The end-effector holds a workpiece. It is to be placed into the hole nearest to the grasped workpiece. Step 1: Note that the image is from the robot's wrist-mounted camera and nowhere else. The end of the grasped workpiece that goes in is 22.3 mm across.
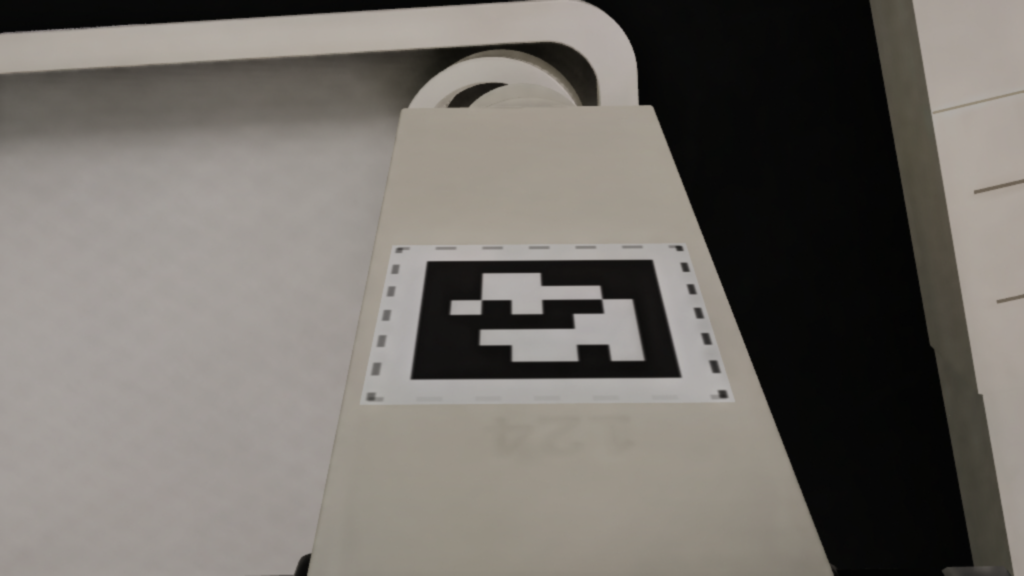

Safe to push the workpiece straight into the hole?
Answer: Not yet. Swing the workpiece's back end 4° left and 13° up in the image, pivoting on its leading end. Shift the workpiece 6.7 mm left and 5.1 mm down in the image. Then slide it straight in.
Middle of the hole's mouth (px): (490, 154)
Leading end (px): (522, 148)
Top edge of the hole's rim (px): (489, 81)
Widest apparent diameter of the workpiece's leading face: 140 px
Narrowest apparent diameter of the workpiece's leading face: 132 px
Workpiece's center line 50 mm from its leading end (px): (534, 314)
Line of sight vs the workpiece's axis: 21°
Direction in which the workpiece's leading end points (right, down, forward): [-0.02, -0.46, 0.89]
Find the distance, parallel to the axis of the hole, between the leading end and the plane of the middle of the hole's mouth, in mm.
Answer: Unclear when looking along the axis: roughly 13 to 34 mm. A look from the side would help.
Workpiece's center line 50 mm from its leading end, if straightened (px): (500, 213)
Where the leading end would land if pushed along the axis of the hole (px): (530, 124)
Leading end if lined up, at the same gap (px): (475, 183)
